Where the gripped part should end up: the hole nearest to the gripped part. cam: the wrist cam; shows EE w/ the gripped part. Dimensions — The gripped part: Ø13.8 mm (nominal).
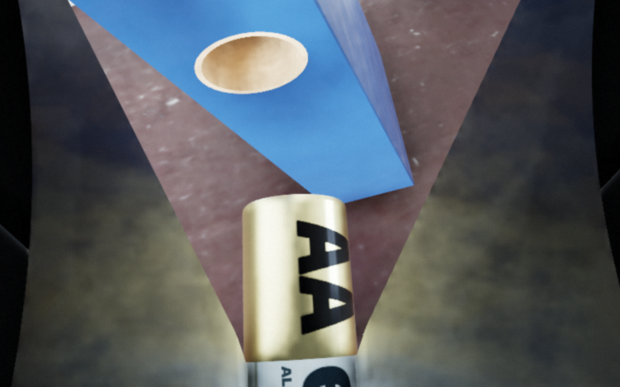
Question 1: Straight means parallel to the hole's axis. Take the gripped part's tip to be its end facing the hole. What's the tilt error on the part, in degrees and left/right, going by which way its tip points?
6° right

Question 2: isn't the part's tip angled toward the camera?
yes

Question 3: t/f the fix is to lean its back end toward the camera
true

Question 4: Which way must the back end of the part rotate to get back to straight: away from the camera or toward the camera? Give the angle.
Toward the camera, 3°

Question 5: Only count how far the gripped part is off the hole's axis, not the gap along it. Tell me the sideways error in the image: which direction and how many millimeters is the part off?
Right, 2.9 mm

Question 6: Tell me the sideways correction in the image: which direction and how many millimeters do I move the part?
Left, 2.9 mm

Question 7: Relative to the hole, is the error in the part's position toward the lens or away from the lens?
Toward the lens

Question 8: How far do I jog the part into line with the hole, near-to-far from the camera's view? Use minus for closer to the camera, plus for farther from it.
+1.5 mm
